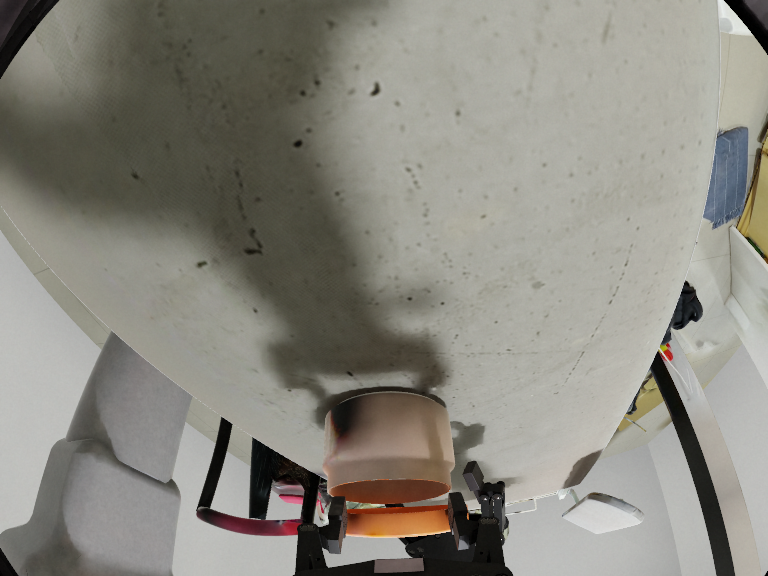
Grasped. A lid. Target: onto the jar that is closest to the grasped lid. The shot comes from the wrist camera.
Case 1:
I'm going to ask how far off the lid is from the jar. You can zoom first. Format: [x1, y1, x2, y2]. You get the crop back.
[260, 346, 490, 576]
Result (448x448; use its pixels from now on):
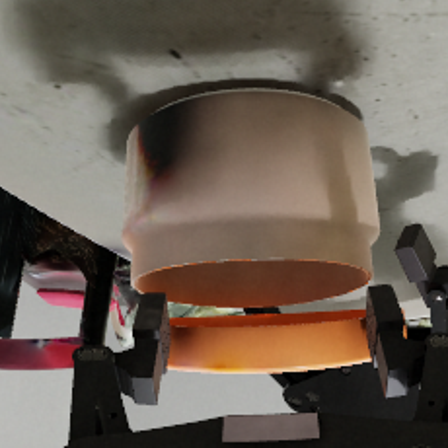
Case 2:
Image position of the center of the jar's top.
(252, 287)
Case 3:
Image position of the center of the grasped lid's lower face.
(270, 319)
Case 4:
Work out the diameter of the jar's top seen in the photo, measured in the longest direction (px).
242 px
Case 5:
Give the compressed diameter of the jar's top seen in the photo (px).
49 px
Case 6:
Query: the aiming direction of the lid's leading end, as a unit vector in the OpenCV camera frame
[-0.03, -0.84, 0.55]
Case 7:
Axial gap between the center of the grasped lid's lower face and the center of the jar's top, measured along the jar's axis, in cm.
1.20 cm
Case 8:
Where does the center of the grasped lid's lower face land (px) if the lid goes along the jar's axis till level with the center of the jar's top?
(268, 286)
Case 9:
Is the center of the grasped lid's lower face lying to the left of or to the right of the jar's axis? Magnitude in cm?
right, 0.57 cm
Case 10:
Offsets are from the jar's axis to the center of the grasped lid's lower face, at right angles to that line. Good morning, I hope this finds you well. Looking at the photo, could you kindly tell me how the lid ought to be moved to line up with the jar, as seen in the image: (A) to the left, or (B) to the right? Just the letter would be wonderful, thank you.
A
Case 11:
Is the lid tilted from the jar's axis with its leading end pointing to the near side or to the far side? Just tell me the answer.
near side
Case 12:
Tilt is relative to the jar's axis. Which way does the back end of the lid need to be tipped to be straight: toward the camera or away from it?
The back end needs to be tipped toward the camera.
